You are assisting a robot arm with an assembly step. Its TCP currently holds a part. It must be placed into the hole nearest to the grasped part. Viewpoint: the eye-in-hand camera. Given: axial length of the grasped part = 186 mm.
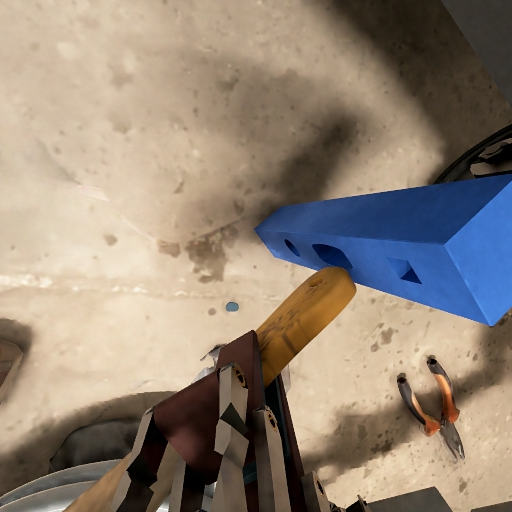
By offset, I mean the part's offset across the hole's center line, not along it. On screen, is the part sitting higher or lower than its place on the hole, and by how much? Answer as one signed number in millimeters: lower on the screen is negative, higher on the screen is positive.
-12.8 mm

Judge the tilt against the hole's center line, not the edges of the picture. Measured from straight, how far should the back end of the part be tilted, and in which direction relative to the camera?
15.8°, away from the camera

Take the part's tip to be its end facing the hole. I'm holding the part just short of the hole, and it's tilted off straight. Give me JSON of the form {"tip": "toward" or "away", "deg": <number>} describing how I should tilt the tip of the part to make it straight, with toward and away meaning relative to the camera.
{"tip": "toward", "deg": 15.8}

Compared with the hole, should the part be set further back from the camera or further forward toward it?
Further forward

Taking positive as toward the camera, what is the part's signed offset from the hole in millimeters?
-4.5 mm
